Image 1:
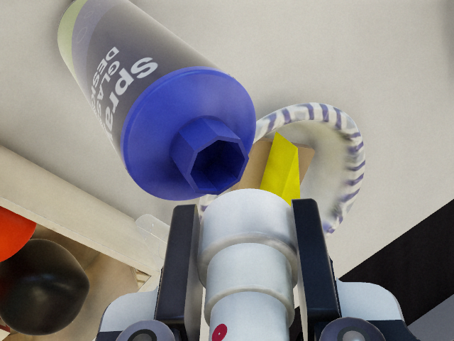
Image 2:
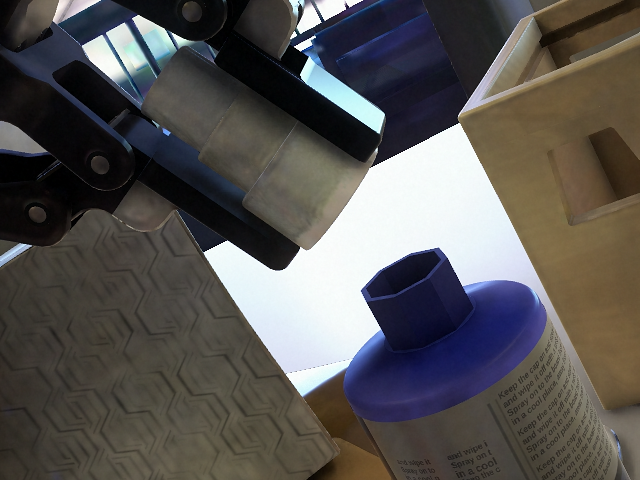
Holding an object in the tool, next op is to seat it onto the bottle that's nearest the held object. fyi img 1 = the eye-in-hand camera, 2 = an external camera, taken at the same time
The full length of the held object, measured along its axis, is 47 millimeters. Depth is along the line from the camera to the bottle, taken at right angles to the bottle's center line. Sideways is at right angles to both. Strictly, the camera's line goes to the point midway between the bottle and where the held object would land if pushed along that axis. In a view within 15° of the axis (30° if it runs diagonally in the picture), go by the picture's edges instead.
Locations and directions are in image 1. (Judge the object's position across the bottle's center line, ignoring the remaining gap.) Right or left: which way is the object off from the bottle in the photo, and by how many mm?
Left, 5.0 mm
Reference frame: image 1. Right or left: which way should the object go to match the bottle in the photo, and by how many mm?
Right, 5.0 mm
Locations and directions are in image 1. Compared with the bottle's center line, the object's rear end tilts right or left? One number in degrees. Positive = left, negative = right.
25
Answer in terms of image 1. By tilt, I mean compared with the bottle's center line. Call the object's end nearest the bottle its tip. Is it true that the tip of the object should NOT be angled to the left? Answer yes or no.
no
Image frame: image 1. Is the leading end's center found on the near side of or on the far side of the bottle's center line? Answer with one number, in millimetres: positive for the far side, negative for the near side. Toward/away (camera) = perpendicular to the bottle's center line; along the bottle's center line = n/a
4.4
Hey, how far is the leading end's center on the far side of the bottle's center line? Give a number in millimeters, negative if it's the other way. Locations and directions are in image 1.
4.4
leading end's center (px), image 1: [248, 225]
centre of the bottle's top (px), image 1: [218, 166]
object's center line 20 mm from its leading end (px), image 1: [249, 280]
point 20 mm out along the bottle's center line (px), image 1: [248, 199]
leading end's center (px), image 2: [342, 199]
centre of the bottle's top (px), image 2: [403, 273]
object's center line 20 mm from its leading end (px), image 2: [266, 147]
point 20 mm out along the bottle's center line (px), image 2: [362, 198]
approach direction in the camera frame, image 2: [0.47, 0.84, 0.26]
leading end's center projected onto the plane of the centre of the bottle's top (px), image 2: [391, 288]
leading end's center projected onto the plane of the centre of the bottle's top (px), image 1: [214, 184]
